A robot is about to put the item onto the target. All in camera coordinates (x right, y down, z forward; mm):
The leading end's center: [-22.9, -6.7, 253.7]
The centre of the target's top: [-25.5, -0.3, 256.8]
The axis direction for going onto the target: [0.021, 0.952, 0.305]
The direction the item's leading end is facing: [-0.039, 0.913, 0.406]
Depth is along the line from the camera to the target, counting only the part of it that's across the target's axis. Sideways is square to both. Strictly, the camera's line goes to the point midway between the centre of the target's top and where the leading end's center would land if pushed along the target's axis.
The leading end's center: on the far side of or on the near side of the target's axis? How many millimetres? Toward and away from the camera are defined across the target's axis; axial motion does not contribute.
near side, 1.2 mm
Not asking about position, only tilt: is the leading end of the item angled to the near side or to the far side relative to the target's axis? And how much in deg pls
far side, 7°
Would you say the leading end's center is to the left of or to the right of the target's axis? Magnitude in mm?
right, 2.7 mm
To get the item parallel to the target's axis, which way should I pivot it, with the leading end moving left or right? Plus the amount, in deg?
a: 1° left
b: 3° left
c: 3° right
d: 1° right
c
